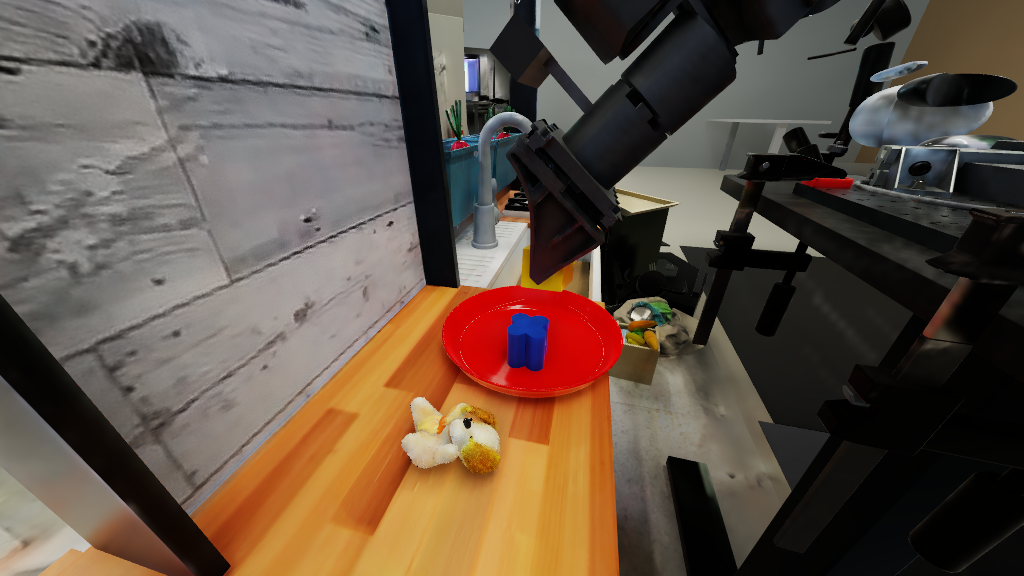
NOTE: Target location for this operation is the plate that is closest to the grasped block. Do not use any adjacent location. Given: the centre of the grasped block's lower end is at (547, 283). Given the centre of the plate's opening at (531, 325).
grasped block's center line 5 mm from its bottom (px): (547, 279)
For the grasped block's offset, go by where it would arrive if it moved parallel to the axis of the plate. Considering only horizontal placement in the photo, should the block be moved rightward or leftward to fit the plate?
It should be moved leftward.
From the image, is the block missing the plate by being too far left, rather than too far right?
No
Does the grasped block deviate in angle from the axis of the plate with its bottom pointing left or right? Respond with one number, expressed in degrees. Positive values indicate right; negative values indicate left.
-0.8
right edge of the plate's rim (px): (619, 331)
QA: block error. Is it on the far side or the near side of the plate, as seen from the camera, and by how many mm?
Far side, 9.4 mm
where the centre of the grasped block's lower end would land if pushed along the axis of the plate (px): (544, 321)
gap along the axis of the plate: 44.3 mm
